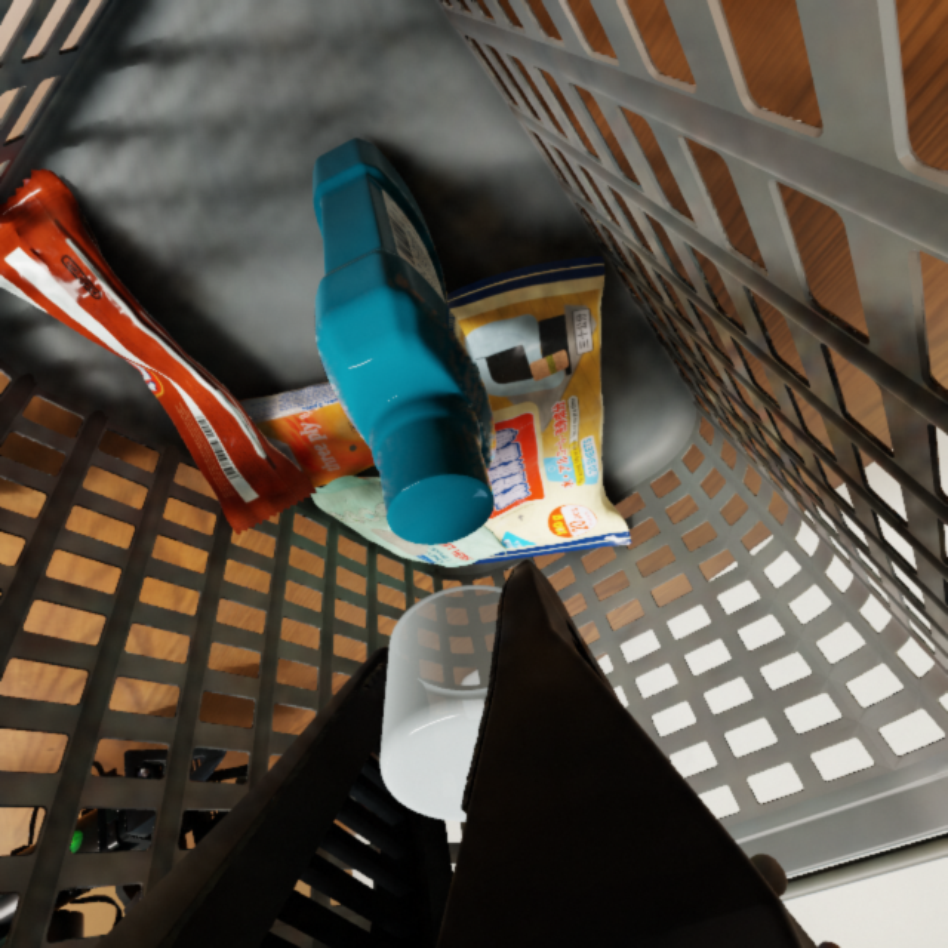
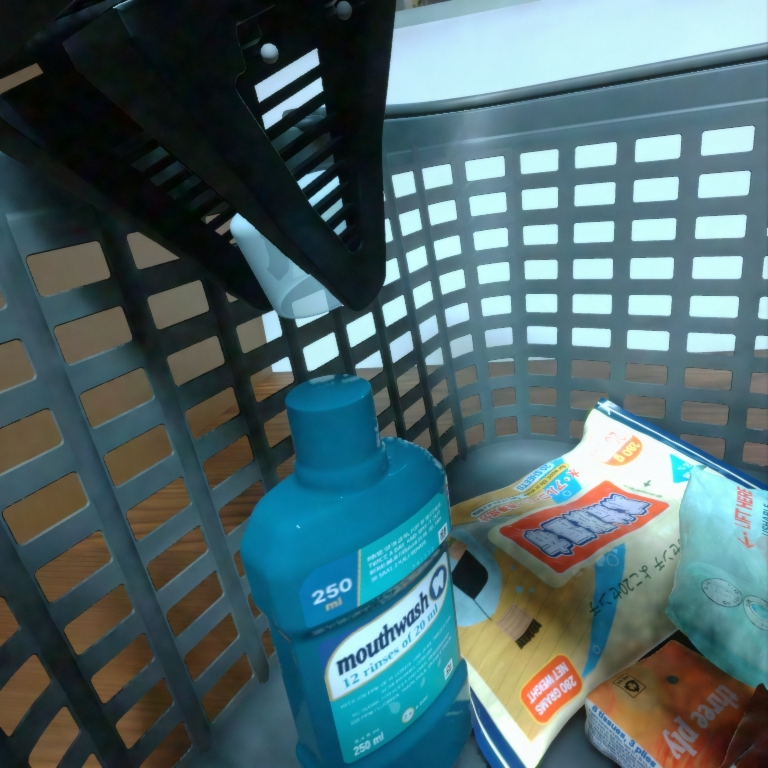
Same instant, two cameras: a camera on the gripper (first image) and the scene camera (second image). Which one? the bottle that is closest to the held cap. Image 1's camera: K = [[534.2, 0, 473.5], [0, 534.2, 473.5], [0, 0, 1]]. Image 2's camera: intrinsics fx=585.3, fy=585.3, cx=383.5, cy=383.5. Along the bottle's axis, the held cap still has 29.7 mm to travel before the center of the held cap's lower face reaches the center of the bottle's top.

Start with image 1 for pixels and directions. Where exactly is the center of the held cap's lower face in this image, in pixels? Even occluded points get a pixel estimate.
(470, 643)
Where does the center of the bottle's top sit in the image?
(442, 515)
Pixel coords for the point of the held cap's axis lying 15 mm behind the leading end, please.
(476, 707)
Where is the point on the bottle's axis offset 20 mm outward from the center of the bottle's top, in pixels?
(457, 588)
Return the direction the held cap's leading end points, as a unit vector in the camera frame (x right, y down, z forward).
[-0.08, -0.51, 0.86]
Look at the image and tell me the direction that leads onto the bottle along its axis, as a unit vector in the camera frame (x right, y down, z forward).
[-0.20, -0.72, 0.66]
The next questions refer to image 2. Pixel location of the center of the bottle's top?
(327, 389)
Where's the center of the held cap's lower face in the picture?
(329, 286)
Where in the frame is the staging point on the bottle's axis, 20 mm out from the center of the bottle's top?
(315, 324)
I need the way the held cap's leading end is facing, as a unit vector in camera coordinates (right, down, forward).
[0.36, 0.77, 0.53]
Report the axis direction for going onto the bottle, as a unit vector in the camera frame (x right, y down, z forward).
[0.13, 0.92, 0.37]
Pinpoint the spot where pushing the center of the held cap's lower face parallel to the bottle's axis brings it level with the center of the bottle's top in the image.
(345, 383)
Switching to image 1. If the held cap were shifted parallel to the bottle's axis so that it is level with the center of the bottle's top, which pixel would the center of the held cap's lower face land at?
(445, 529)
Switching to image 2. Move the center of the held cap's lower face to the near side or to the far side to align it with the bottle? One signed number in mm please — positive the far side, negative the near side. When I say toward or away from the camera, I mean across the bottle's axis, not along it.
-1.8
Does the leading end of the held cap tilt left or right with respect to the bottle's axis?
right
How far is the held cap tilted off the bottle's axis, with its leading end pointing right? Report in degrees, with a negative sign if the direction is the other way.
+15
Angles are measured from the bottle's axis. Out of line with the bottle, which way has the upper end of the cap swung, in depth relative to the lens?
Toward the lens
